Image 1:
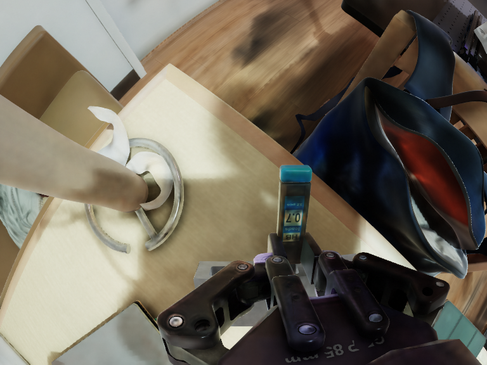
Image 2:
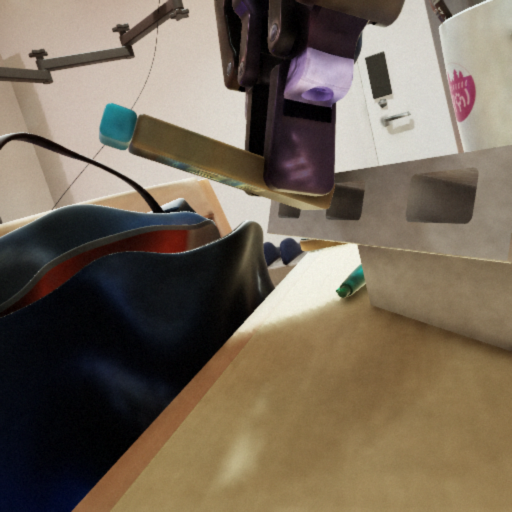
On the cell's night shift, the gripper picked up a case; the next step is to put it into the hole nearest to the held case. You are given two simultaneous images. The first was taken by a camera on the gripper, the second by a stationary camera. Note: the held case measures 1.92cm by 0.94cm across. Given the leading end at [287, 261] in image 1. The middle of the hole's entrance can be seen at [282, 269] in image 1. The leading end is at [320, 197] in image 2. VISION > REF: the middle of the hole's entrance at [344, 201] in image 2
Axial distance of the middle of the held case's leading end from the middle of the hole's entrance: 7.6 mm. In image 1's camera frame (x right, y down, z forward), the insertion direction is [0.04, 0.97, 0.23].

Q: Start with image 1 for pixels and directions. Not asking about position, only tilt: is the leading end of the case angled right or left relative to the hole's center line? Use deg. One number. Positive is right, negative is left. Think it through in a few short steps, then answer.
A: Leading end at [287, 261]
50 mm back along its center line: [293, 202]
If it were straight, that would be at [290, 198]
The difference has a component of 3.3 px right
At about 1.51 px/mm, that's 3.3 / 1.51 = 2.2 mm
Its back end leans asin(2.2 / 50) = 3° that way, so its leading end points left
So: -3
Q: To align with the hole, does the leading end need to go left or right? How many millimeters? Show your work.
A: Leading end at [287, 261], hole at [282, 269]
Gap along the axis ≈ 7.6 mm
Pushed straight in, it lands at [287, 269]
Its miss has a component of 4.3 px right
Scale that way ≈ 1.3 px/mm
Offset = 4.3 / 1.3 = 3.3 mm
So: Left, 3.3 mm
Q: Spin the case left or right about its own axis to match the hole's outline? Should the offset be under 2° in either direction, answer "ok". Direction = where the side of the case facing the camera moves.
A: ok
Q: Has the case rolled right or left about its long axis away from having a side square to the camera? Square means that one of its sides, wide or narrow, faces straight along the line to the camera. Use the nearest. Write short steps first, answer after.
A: Across its leading end, its midline runs from [275, 261] to [300, 260]
Square to the camera, that would run from [275, 259] to [300, 262]
So it's rolled about 12° right
So: Right
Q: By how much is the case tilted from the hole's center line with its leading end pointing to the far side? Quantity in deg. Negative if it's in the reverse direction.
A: 8
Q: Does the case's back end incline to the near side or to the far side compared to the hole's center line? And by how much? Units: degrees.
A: Near side, 8°
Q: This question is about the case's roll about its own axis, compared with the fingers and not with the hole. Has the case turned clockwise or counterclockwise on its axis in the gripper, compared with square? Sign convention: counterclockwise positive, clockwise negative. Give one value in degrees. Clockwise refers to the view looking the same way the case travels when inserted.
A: -1
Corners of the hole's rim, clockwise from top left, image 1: [267, 265], [296, 264], [299, 273], [268, 275]
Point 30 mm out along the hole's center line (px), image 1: [284, 235]
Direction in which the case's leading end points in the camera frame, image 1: [0.02, 0.93, 0.38]
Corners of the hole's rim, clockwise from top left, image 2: [329, 184], [366, 179], [360, 220], [325, 219]
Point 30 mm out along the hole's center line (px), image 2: [264, 187]
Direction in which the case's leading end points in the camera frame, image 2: [0.91, 0.25, 0.35]
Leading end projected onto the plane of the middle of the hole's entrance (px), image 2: [339, 200]
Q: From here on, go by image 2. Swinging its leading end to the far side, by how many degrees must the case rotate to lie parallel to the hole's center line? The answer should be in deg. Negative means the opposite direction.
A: 2
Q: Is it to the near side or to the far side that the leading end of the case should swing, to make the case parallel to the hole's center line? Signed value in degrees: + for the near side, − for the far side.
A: -2
